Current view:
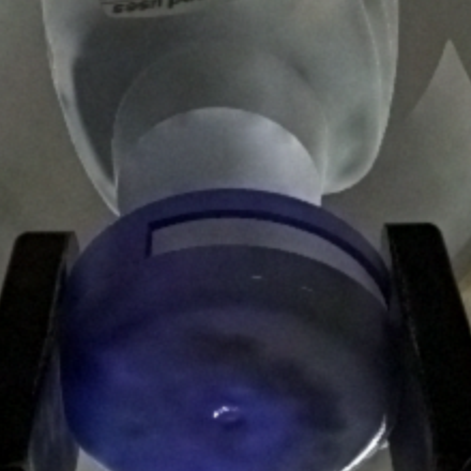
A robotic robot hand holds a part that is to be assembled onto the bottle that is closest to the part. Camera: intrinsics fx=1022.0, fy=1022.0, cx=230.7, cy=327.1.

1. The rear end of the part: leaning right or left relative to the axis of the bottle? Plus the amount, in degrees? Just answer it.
0 deg
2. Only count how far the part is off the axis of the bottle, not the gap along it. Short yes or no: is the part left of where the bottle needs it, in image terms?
No
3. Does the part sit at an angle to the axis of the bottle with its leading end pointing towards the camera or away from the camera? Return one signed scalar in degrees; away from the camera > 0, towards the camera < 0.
-6
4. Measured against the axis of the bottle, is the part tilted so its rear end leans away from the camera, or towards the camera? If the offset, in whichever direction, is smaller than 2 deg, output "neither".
away
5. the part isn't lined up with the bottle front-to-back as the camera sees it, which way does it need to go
back, away from the camera
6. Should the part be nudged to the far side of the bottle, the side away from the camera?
Yes
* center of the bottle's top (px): (218, 199)
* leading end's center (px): (230, 318)
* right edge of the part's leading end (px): (395, 320)
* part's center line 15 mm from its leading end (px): (229, 413)
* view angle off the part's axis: 45 deg
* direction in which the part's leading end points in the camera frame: [0.00, -0.71, 0.70]
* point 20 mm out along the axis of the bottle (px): (216, 280)
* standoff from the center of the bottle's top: 33.0 mm
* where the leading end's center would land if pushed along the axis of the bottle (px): (231, 174)
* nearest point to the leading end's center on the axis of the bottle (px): (214, 344)
